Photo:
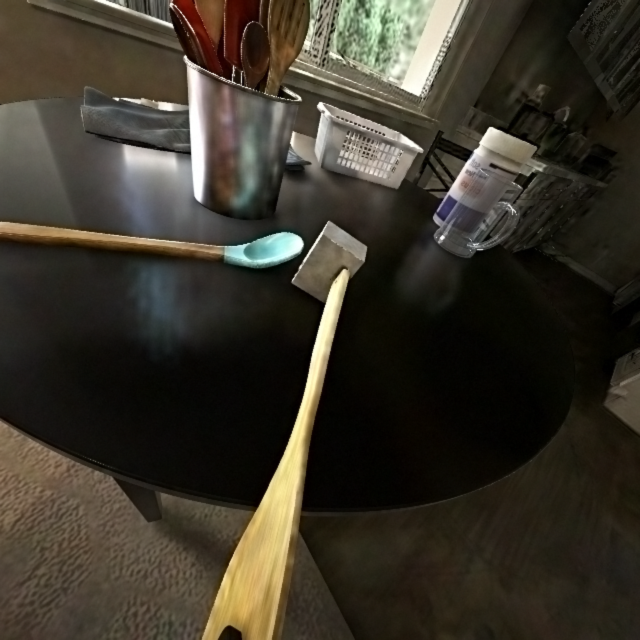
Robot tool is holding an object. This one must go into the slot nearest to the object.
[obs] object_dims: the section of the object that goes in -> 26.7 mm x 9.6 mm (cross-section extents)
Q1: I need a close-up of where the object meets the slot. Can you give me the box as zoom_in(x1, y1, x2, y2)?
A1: zoom_in(300, 230, 400, 330)
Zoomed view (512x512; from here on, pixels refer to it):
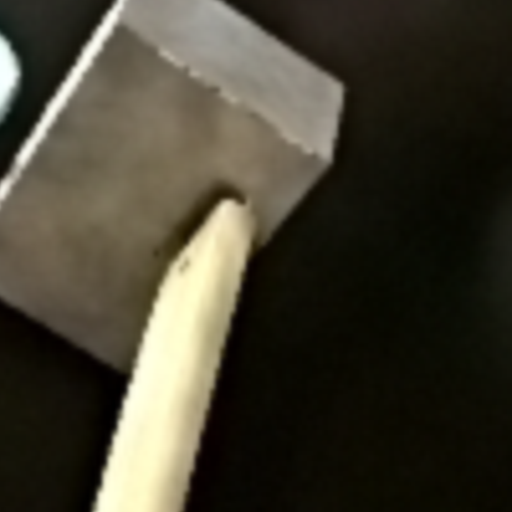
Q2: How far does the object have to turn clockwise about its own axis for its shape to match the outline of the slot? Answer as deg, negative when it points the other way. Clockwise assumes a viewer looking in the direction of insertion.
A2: +1
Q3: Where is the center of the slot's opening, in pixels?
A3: [200, 232]
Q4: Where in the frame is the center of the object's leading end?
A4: [211, 245]
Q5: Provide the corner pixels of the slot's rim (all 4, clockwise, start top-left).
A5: [215, 173], [256, 201], [187, 286], [147, 261]
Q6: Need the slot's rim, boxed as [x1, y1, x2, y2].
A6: [147, 173, 256, 286]
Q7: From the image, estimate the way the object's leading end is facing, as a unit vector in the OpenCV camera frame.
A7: [0.20, -0.65, 0.73]
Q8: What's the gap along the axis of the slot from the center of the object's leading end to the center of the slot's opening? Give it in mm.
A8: 1.6 mm
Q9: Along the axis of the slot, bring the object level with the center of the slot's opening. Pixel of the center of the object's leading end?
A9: [212, 241]
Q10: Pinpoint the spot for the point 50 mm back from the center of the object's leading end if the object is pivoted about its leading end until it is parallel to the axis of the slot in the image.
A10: [171, 382]
